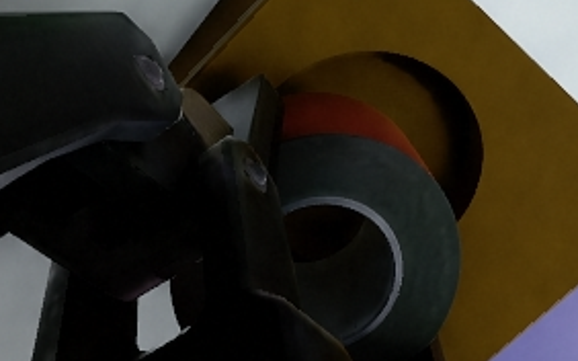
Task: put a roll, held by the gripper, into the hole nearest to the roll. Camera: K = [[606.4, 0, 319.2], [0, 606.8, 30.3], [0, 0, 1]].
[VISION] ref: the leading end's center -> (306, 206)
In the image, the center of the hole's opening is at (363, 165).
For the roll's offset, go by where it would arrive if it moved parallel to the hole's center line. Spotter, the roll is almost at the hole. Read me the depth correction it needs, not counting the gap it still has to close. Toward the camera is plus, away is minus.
+5.9 mm

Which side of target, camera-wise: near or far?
Far.

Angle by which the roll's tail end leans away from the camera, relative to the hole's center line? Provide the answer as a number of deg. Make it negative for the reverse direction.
-4

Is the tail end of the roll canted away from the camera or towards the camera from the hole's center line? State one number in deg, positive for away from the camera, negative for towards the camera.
-4

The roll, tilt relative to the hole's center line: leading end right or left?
left

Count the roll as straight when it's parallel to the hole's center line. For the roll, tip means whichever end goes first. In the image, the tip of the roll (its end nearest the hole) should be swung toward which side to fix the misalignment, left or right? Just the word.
right
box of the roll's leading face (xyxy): [184, 91, 422, 314]
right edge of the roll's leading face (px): (424, 191)
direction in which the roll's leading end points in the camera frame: [-0.12, -0.19, 0.98]
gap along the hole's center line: 5.6 mm
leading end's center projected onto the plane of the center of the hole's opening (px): (307, 193)
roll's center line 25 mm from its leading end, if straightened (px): (305, 283)
